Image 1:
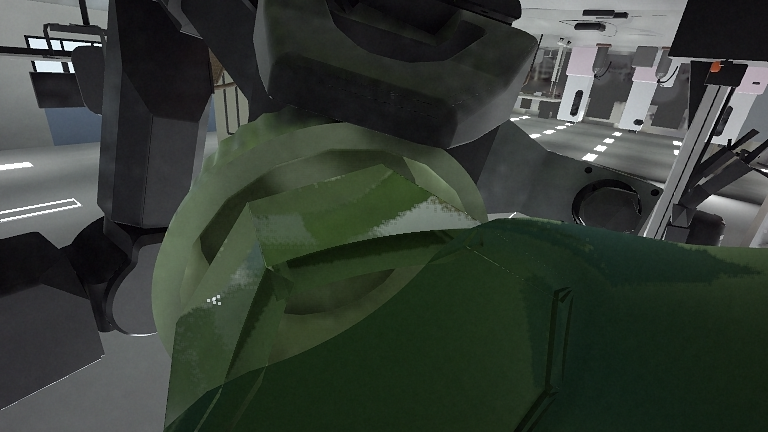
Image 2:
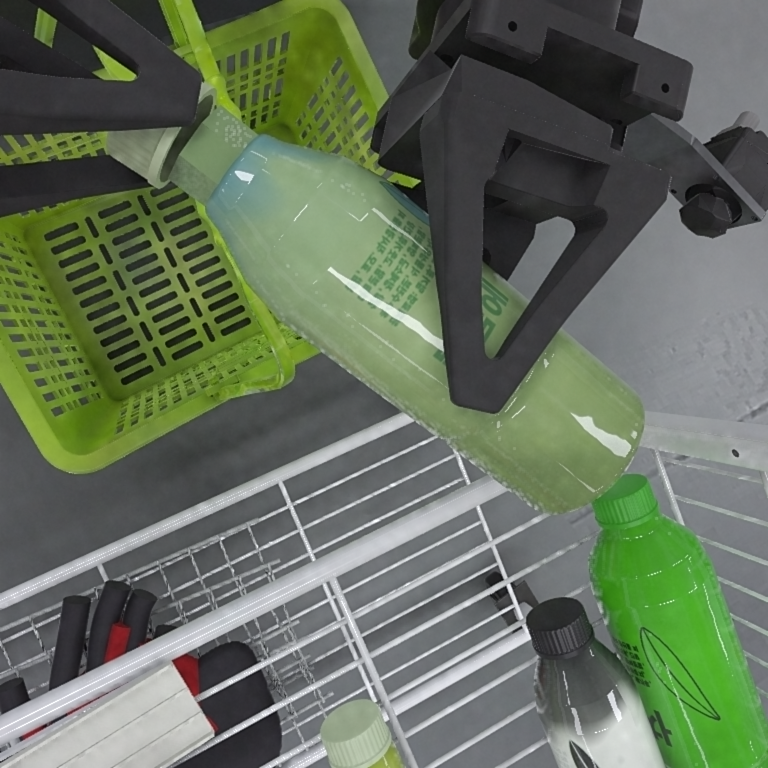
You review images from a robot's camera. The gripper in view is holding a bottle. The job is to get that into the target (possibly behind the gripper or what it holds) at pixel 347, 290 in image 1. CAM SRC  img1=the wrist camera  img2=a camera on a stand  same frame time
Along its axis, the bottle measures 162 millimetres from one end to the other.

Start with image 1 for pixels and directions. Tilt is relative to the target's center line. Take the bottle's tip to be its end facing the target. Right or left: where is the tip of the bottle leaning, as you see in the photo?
left
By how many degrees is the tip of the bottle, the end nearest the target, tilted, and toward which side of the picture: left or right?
5° to the left
